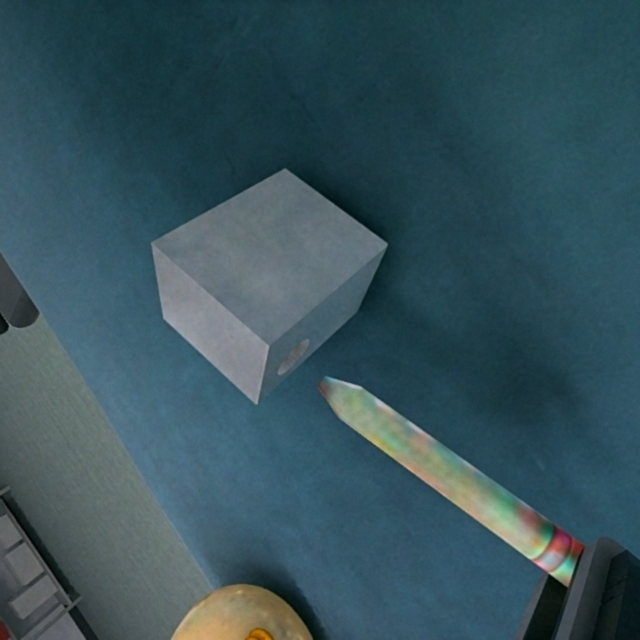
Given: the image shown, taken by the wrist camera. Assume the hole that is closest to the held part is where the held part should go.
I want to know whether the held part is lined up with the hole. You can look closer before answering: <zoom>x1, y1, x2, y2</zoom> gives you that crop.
<zoom>210, 270, 440, 500</zoom>
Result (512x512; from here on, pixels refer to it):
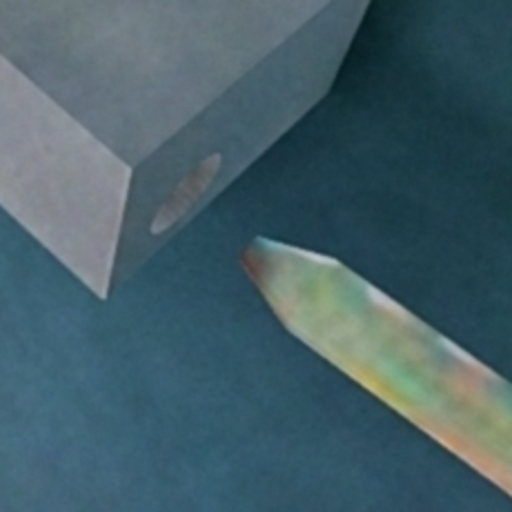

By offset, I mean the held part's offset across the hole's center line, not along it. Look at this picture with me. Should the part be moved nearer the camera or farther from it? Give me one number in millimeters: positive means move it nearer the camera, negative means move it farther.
-4.5 mm

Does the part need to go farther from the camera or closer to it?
Farther from the camera, by 4.5 mm.

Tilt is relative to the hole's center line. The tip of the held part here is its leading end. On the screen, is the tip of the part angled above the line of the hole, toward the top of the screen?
No

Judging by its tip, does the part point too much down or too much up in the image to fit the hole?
down
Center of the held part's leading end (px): (248, 248)
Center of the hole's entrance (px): (186, 193)
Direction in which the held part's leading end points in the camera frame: [-0.80, -0.55, 0.25]
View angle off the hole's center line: 76°
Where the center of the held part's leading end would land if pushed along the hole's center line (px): (180, 189)
